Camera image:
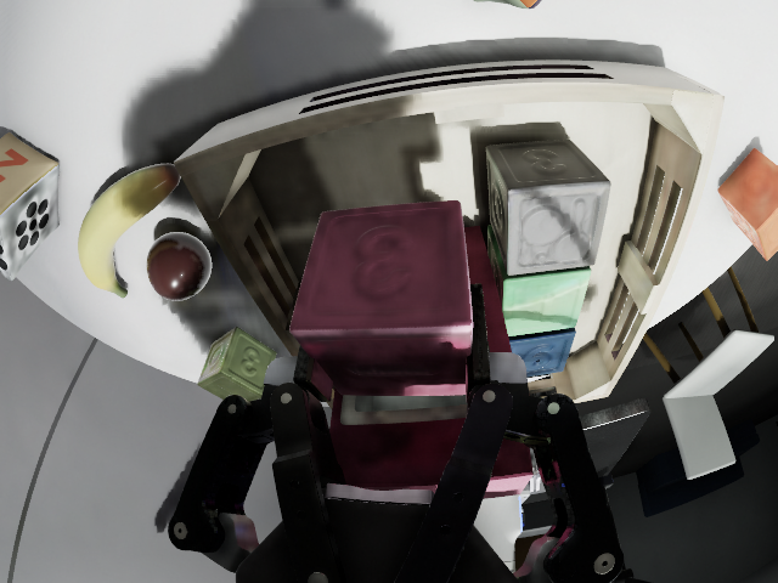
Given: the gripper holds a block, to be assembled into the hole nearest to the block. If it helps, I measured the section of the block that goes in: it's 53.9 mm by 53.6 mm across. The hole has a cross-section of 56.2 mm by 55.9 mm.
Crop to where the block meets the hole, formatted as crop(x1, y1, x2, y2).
crop(250, 160, 570, 480)
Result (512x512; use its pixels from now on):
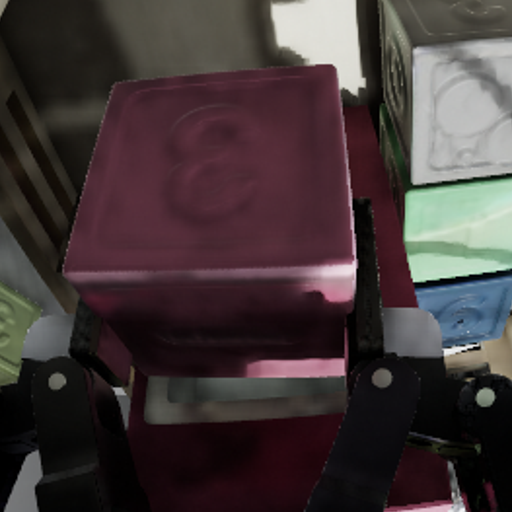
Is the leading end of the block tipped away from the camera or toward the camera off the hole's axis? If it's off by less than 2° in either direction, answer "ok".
away
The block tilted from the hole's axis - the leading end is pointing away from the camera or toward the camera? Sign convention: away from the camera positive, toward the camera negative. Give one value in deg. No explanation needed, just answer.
8
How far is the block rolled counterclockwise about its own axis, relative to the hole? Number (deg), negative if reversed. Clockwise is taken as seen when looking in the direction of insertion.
-3
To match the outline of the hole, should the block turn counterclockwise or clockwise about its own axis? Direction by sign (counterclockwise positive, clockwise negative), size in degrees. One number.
3
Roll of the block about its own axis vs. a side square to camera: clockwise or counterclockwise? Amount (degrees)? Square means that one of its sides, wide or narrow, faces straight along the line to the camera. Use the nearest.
clockwise, 16°
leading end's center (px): [248, 288]
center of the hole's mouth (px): [266, 311]
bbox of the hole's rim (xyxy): [166, 230, 373, 403]
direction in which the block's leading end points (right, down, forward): [0.17, 0.59, 0.79]
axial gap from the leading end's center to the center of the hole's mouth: 12.8 mm
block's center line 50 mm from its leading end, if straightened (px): [209, 149]
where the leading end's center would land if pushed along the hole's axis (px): [255, 313]
